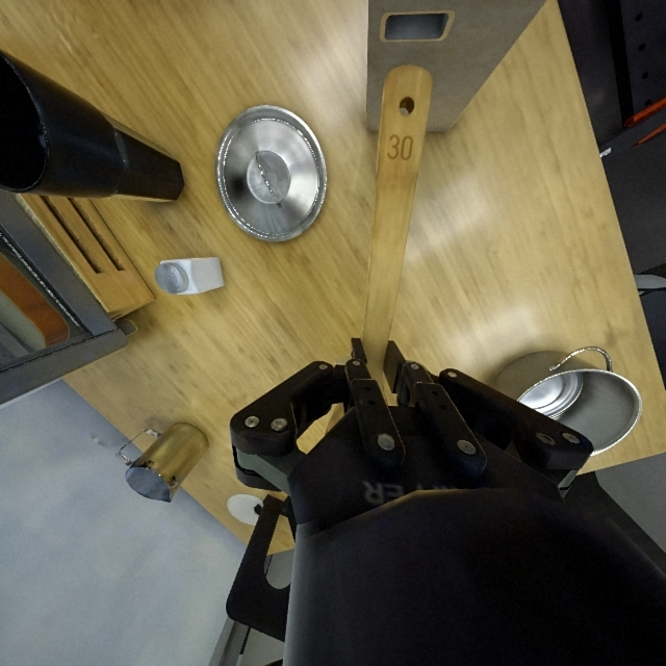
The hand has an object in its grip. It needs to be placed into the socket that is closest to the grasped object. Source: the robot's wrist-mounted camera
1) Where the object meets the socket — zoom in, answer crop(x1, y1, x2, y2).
crop(290, 0, 590, 300)
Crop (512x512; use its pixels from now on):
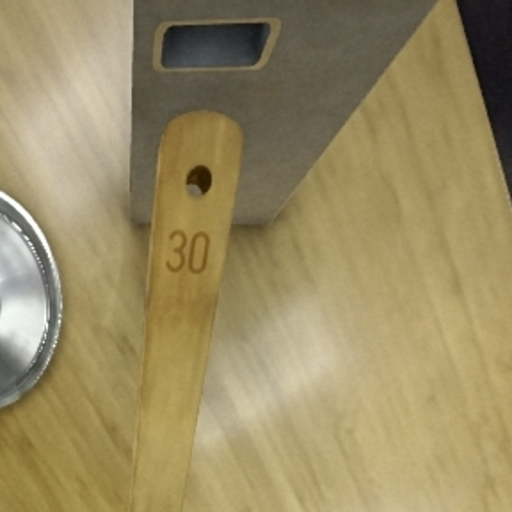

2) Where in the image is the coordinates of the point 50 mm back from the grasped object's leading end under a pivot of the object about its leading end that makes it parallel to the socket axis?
(178, 313)

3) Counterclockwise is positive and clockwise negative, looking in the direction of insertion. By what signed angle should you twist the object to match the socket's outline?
+7°

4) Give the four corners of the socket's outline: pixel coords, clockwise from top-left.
(164, 25), (274, 21), (257, 66), (159, 68)

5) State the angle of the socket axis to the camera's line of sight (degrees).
59°

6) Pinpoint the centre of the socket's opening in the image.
(212, 47)

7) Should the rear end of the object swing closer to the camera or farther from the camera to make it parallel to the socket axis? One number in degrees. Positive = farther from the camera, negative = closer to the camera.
+2

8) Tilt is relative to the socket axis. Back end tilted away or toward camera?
toward

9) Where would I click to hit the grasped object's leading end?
(203, 118)

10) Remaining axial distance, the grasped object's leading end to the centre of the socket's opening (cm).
1.6 cm

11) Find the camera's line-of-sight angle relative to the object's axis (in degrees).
61°

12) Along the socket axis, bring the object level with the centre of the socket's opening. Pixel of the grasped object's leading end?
(213, 42)

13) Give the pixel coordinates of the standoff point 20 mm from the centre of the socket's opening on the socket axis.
(200, 139)

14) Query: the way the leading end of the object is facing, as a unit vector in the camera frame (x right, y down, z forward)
[0.07, -0.94, -0.33]
